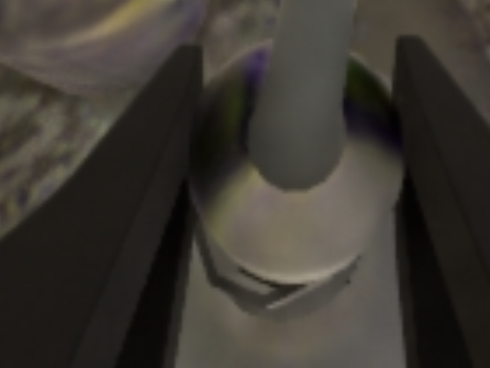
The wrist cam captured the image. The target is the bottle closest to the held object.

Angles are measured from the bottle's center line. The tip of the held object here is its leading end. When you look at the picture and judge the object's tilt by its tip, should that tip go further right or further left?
The tip should go further right.
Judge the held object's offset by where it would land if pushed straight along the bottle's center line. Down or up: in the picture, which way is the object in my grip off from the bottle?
up
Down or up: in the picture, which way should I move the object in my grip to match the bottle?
down
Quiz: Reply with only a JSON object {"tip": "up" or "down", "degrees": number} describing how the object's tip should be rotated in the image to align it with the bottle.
{"tip": "up", "degrees": 3}
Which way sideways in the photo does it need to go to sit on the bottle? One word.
left
